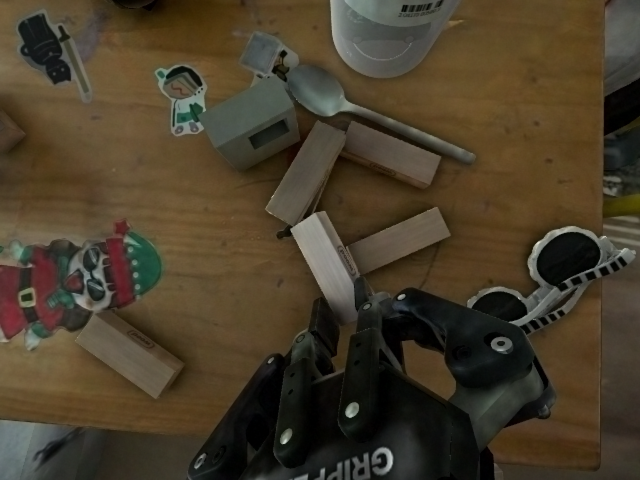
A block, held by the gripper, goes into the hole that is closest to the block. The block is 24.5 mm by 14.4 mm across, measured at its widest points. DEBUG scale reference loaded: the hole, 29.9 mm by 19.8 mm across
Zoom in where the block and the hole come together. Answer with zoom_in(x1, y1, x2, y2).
zoom_in(160, 70, 500, 410)
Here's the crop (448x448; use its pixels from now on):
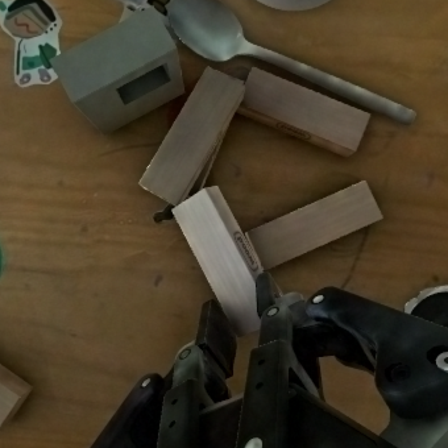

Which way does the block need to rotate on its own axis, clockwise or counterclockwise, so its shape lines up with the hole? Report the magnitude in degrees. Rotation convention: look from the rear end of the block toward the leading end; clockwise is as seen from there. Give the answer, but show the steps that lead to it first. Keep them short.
Across its leading end, its midline runs from (177, 208) to (211, 186)
Matched to the hole, that would run from (173, 208) to (214, 186)
So it's rolled about 31° counterclockwise
=> clockwise, 31°

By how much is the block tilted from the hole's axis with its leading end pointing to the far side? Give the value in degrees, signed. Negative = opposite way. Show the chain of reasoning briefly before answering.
If it were straight, the block would be seen about 81° from end-on
It's seen about 81° from end-on
Its rear end leans 81 - 81 = 0°
=> 0

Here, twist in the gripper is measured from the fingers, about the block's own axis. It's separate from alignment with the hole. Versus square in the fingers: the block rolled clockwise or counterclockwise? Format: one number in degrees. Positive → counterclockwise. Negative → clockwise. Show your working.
Across its leading end, its midline runs from (177, 208) to (211, 186)
Square in the fingers, that would run from (175, 208) to (213, 186)
So it's rolled about 15° counterclockwise
=> +15

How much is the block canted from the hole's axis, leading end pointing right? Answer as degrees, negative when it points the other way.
+1

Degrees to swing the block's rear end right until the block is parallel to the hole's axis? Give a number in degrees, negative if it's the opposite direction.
+1

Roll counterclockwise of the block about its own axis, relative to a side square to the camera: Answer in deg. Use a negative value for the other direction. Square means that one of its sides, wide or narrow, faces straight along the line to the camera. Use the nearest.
+30

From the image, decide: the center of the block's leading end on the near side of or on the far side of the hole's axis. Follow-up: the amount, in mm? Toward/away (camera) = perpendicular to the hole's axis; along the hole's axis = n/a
far side, 2.8 mm

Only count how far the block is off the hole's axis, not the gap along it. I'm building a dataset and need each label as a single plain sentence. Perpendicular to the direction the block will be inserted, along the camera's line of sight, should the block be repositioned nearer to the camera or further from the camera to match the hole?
It should be repositioned nearer to the camera.
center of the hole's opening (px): (144, 84)
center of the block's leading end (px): (194, 197)
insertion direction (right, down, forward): [-0.48, -0.87, 0.06]
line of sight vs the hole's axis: 63°
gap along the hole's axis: 65.9 mm
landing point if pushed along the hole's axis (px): (136, 92)
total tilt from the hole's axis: 1°
